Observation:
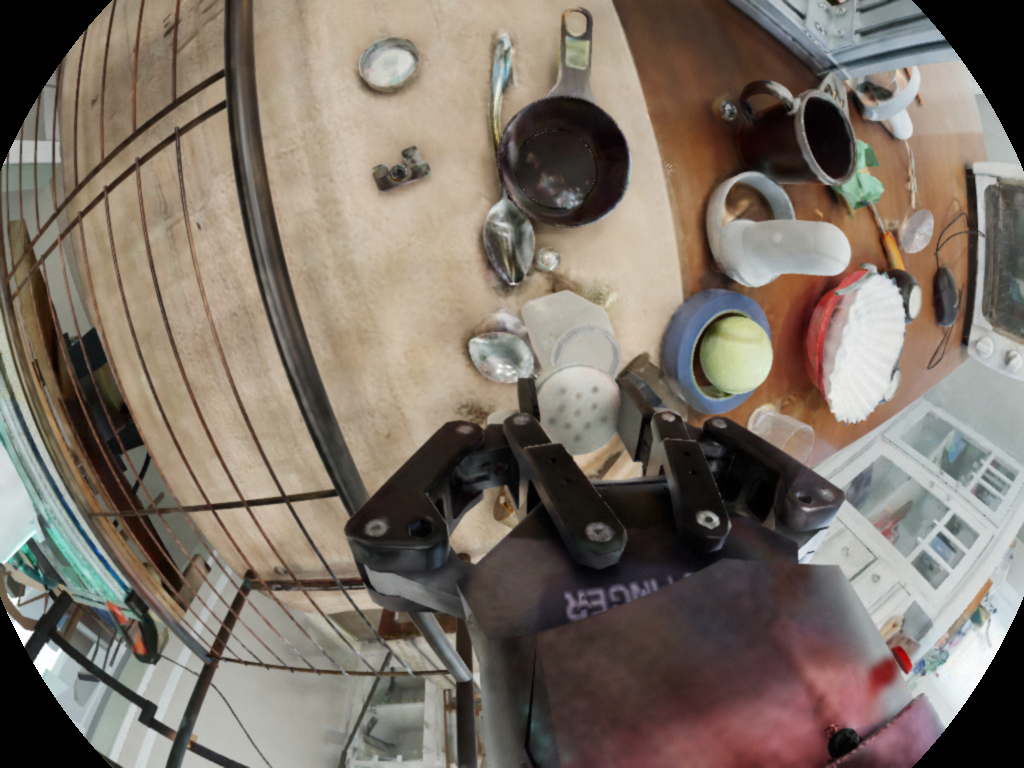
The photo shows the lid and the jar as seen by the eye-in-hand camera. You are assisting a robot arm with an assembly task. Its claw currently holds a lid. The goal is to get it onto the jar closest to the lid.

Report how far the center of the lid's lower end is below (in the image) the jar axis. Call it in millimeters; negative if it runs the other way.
12.2
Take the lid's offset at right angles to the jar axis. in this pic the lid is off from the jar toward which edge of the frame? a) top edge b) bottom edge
b
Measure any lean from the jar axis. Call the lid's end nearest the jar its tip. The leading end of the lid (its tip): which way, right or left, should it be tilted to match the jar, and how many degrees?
Left, 3.0°
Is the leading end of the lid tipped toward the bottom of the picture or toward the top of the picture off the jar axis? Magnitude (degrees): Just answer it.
down, 12.2°
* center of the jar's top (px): (590, 362)
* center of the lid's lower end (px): (571, 403)
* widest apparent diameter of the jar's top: 68 px
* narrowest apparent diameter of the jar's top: 61 px
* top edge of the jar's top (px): (592, 328)
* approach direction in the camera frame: [-0.09, -0.36, 0.93]
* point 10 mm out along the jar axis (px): (596, 368)
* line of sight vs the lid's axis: 16.3°
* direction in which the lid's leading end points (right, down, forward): [-0.04, -0.16, 0.99]
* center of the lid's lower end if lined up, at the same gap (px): (604, 378)
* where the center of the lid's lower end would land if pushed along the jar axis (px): (560, 385)
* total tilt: 12.6°
